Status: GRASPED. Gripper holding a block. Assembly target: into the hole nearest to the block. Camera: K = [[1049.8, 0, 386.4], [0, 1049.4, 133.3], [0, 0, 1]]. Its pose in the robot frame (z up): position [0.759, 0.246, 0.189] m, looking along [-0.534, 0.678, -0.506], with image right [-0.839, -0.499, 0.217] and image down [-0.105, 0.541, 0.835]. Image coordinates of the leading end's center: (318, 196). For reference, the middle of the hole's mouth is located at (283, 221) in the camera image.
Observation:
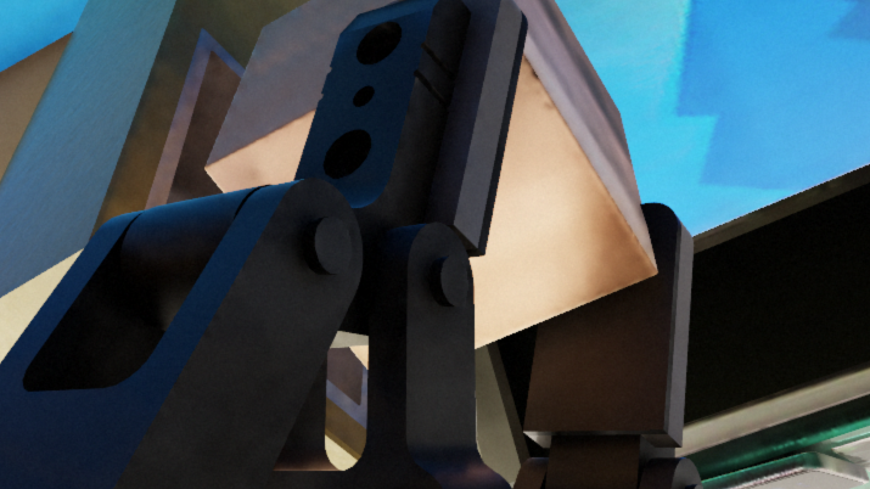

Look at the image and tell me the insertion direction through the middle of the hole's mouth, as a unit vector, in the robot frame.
[0.41, 0.91, 0.00]
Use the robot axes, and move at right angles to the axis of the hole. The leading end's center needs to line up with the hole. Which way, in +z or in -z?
-z
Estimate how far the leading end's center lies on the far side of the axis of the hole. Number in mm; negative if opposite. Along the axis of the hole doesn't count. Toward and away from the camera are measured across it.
-7.1
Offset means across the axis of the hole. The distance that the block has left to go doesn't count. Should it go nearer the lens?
No
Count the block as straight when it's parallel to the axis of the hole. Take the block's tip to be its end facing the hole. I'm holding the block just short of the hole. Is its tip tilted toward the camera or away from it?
Toward the camera.
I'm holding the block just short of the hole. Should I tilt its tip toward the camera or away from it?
Away from the camera.
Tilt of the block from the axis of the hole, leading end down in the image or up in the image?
Up
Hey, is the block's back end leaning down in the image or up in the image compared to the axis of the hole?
Down
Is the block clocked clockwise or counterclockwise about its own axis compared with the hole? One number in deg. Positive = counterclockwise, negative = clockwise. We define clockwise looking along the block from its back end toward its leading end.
-8.0
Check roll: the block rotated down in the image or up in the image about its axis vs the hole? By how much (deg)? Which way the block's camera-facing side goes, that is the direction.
Up, 8.0°
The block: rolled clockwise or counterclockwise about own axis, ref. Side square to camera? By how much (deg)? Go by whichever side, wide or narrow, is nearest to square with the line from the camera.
Counterclockwise, 26.4°
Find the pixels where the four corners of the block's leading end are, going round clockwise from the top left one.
(261, 26), (400, 216), (381, 388), (202, 169)
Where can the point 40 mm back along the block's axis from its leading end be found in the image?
(522, 96)
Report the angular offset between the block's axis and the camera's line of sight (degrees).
66.1°
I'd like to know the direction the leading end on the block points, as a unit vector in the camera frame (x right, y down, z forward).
[-0.84, 0.42, 0.33]
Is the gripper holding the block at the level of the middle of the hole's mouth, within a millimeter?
No
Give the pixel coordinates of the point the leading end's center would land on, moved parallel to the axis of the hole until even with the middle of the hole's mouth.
(262, 227)
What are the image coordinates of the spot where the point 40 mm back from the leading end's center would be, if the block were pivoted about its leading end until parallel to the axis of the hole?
(513, 88)
